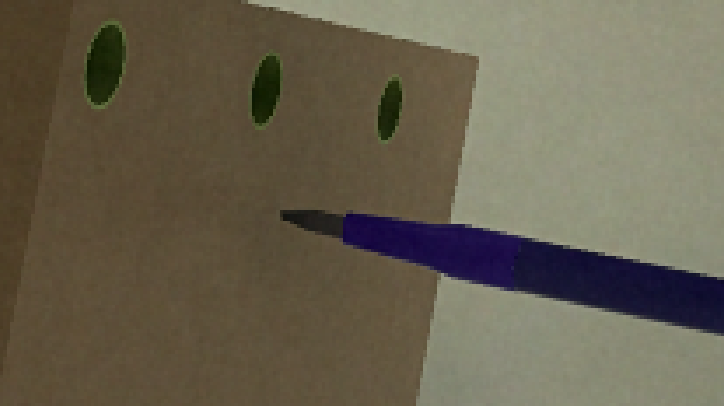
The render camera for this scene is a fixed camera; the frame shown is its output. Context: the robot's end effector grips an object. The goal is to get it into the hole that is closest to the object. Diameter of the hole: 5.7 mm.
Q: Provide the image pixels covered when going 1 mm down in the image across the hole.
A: 12.6
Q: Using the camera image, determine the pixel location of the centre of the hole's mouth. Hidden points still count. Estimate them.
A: (266, 89)
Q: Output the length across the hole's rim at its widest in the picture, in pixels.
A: 72 px
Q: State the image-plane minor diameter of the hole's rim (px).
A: 28 px
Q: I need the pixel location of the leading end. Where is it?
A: (282, 214)
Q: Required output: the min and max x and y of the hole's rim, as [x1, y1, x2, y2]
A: [250, 54, 281, 125]
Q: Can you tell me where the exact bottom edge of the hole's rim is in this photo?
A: (259, 125)
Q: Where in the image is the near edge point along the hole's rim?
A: (252, 86)
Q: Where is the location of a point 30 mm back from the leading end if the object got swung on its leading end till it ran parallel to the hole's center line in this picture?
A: (660, 300)
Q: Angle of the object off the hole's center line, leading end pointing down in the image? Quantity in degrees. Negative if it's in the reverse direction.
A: 1
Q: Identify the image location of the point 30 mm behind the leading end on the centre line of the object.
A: (661, 294)
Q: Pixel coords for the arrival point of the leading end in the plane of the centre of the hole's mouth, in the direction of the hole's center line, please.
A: (243, 205)
